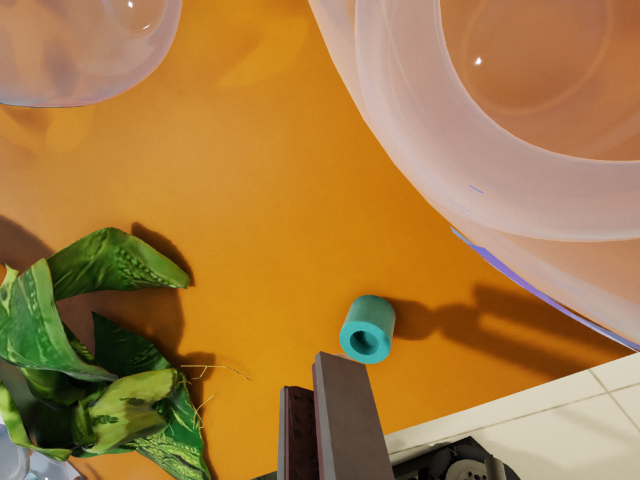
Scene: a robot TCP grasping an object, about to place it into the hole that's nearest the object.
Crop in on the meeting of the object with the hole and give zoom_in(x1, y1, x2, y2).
zoom_in(290, 290, 400, 400)
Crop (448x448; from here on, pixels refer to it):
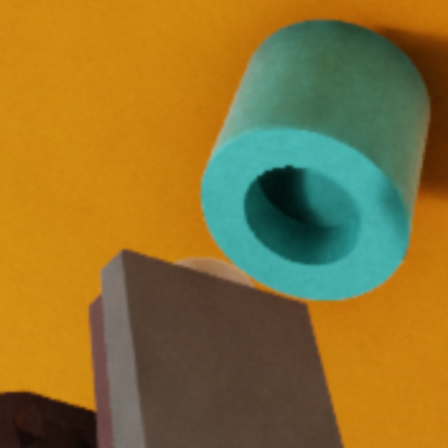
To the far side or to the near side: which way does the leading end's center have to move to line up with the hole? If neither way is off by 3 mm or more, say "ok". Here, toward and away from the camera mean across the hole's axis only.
Far side
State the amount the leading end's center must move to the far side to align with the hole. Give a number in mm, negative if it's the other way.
4.8
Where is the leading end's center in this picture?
(213, 297)
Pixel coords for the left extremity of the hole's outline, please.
(245, 195)
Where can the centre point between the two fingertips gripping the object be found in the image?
(130, 366)
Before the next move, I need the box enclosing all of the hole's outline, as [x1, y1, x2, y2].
[243, 166, 361, 265]
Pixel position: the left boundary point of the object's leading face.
(158, 274)
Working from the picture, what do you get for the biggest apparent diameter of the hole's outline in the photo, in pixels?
123 px
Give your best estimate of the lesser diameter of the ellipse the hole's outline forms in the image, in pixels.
93 px
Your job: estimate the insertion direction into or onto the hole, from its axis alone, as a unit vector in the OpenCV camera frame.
[0.31, -0.36, 0.88]
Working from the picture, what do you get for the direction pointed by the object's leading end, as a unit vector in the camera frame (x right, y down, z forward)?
[0.32, -0.35, 0.88]
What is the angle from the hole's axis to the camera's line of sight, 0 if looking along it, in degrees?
41°
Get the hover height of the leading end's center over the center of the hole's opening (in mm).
21.5 mm
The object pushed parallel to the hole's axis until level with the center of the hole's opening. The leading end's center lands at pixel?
(258, 166)
